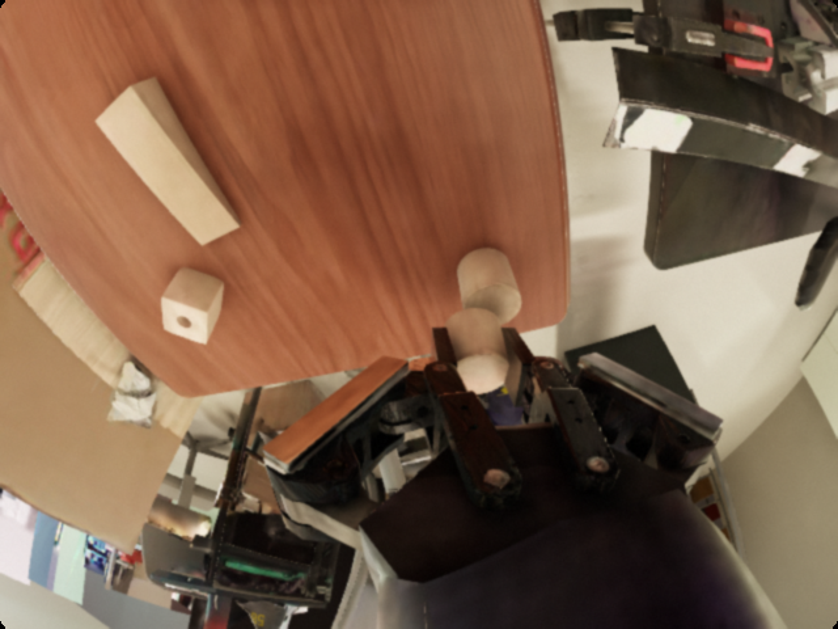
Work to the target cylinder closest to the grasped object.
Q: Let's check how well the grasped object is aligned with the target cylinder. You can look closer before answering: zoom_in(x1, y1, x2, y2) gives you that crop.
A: zoom_in(400, 230, 580, 410)
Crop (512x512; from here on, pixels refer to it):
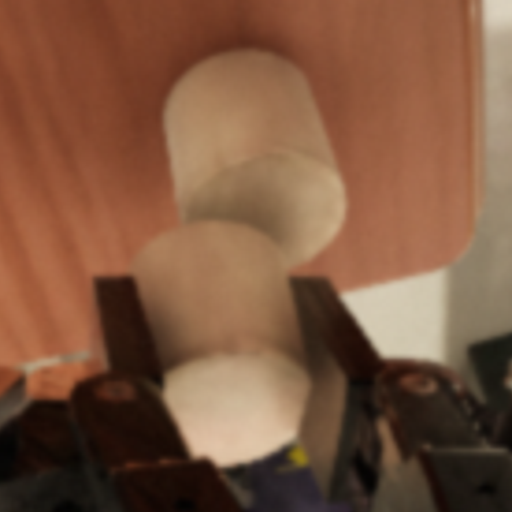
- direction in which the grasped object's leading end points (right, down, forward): [-0.03, -0.67, 0.75]
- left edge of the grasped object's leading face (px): (124, 300)
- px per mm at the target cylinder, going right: 5.8
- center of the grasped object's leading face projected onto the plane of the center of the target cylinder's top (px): (202, 268)
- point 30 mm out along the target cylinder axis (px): (298, 357)
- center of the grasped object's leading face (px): (204, 282)
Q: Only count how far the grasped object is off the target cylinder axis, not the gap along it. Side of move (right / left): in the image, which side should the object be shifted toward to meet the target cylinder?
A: Right
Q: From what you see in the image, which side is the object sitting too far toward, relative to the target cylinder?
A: The left
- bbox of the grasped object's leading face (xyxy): [122, 219, 286, 338]
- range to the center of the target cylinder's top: 17.4 cm
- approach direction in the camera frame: [-0.03, -0.70, 0.71]
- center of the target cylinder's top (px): (264, 219)
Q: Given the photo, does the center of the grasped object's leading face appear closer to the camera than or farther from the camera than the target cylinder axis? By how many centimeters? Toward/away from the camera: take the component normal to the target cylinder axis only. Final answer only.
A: farther, 0.87 cm
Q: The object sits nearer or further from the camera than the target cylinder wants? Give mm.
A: Further, 8.7 mm.
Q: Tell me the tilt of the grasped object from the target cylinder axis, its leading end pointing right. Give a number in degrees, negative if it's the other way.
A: 0
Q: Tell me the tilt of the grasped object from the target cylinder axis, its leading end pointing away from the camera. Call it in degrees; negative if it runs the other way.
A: 3
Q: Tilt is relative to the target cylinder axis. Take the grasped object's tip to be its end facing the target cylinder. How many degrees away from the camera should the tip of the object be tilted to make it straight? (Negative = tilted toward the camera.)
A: -3°
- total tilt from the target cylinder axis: 3 deg
